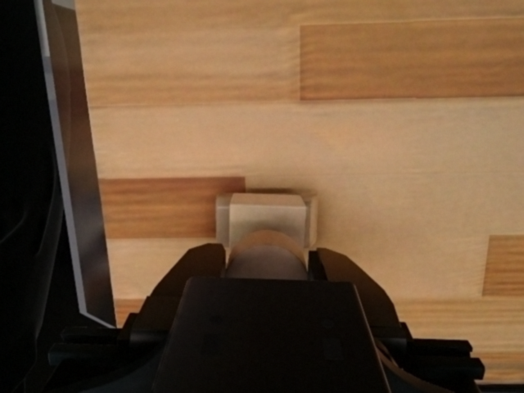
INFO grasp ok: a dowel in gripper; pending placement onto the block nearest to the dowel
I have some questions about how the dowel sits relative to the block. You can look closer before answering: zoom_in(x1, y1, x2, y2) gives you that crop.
zoom_in(160, 170, 340, 350)
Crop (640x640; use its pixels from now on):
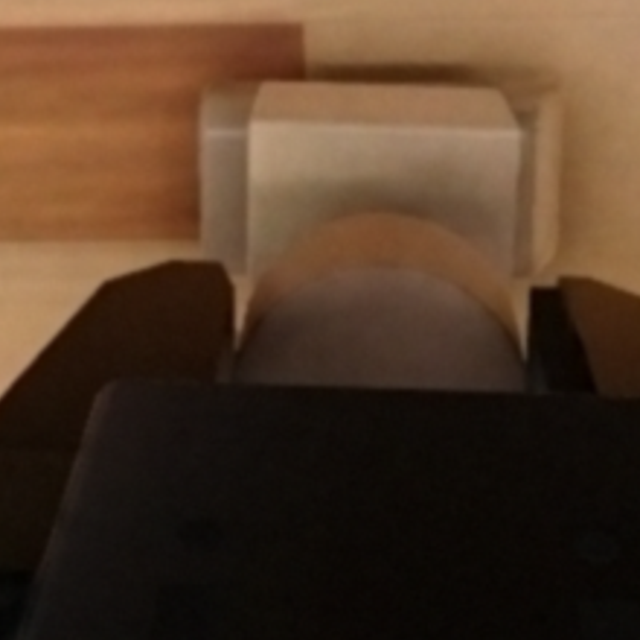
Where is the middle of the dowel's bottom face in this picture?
(380, 342)
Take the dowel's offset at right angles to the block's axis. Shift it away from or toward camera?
Toward
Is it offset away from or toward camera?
Away
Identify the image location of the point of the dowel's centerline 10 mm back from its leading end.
(379, 385)
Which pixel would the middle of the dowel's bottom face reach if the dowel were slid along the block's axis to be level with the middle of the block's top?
(383, 273)
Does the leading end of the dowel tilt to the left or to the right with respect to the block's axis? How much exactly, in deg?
1° left
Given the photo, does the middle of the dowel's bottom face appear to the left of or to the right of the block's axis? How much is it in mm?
0.4 mm right
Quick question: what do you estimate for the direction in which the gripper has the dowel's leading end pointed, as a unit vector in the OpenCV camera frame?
[0.01, -0.24, 0.97]
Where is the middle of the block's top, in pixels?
(380, 254)
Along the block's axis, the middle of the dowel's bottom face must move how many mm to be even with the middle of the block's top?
17.5 mm
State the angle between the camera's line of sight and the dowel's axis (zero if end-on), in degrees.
23
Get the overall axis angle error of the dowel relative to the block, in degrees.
2
